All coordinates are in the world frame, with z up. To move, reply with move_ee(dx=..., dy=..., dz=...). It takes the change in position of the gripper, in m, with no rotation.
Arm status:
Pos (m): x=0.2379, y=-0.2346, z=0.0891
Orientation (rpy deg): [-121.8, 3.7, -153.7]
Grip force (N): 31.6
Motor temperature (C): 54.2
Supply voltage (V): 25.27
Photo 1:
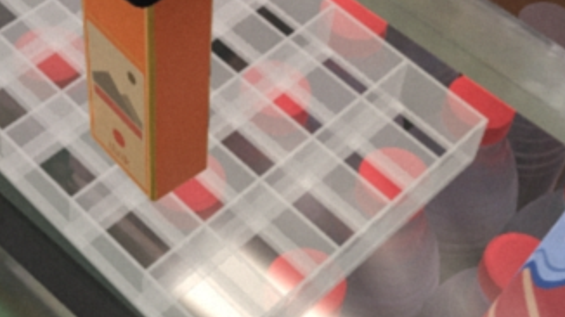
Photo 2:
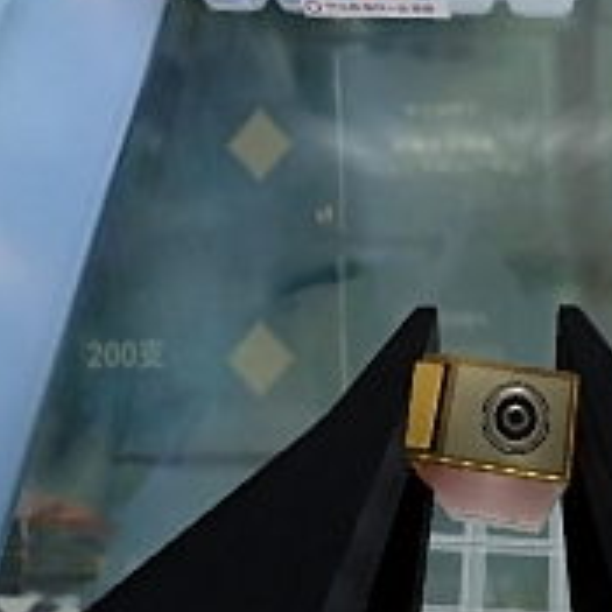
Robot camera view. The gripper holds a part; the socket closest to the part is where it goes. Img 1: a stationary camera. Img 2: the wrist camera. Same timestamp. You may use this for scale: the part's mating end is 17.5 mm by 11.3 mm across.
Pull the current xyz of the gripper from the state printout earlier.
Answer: x=0.2379, y=-0.2346, z=0.0891
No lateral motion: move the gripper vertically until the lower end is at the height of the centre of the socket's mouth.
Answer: move_ee(dx=0.0000, dy=0.0000, dz=-0.0201)
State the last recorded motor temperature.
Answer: 54.2 C
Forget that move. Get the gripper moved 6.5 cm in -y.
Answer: move_ee(dx=0.0000, dy=-0.0650, dz=0.0000)
